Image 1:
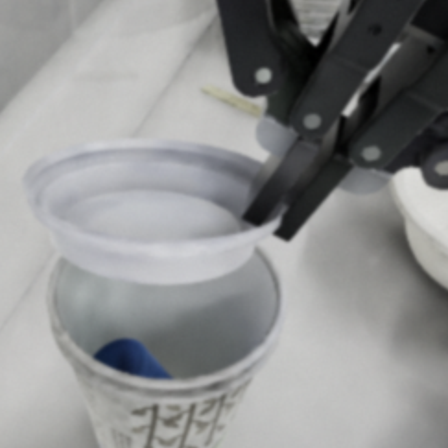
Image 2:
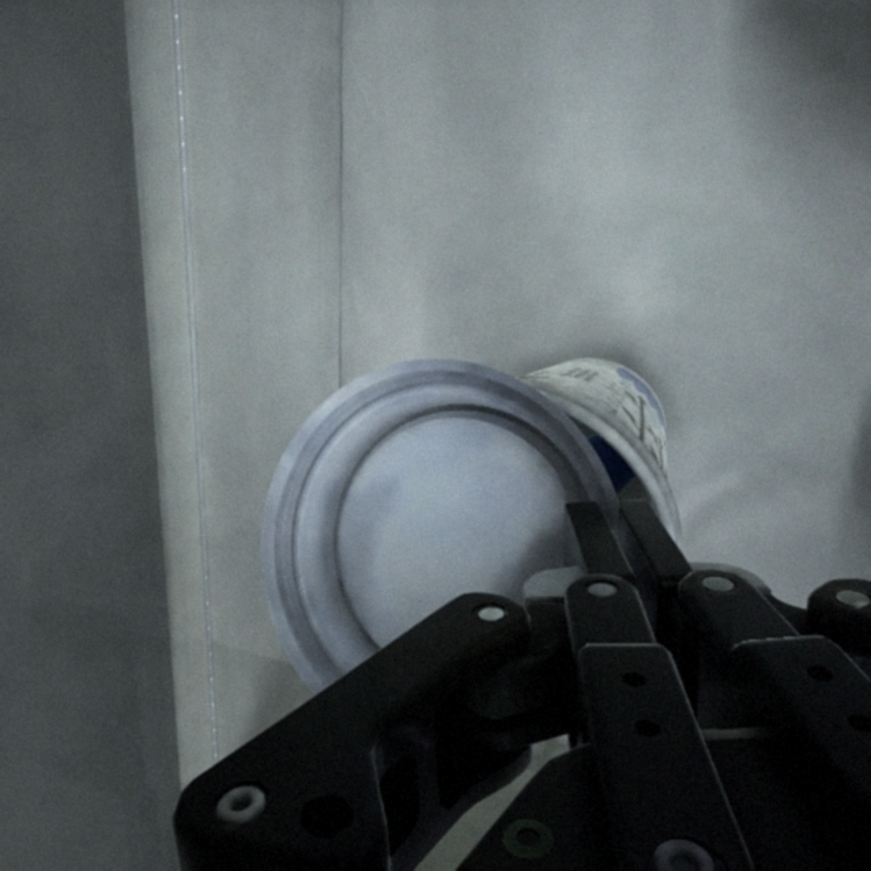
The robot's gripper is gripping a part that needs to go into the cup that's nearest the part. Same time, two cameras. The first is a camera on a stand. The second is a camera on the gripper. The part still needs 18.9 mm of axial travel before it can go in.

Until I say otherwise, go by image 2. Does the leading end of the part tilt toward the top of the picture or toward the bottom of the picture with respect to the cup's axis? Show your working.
Leading end at [457, 547]
20 mm back along its center line: [426, 556]
If it were straight, that would be at [428, 582]
The difference has a component of 23.5 px toward the top of the picture
At about 3.92 px/mm, that's 23.5 / 3.92 = 6.0 mm
Its rear end leans asin(6.0 / 20) = 17° that way, so its leading end points toward the bottom of the picture
Answer: Down
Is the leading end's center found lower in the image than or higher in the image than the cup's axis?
Higher
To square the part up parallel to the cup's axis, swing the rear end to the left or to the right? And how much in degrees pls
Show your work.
Leading end at [457, 547]
20 mm back along its center line: [426, 556]
If it were straight, that would be at [428, 582]
The difference has a component of 2.7 px to the left
At about 4.07 px/mm, that's 2.7 / 4.07 = 0.7 mm
Its rear end leans asin(0.7 / 20) = 2° that way, so its leading end points to the right
Answer: Right, 2°
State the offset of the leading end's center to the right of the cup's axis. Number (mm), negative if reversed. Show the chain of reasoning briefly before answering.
Leading end at [457, 547], cup at [507, 545]
Gap along the axis ≈ 18.9 mm
Pushed straight in, it lands at [481, 520]
Its miss has a component of 26.9 px to the left
Scale that way ≈ 3.51 px/mm
Offset = 26.9 / 3.51 = 7.7 mm
Answer: -7.7
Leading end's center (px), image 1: [151, 234]
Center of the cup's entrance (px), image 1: [164, 287]
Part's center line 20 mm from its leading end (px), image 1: [155, 181]
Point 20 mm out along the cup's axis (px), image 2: [484, 576]
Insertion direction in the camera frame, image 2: [0.37, -0.27, 0.89]
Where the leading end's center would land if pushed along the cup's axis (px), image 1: [150, 271]
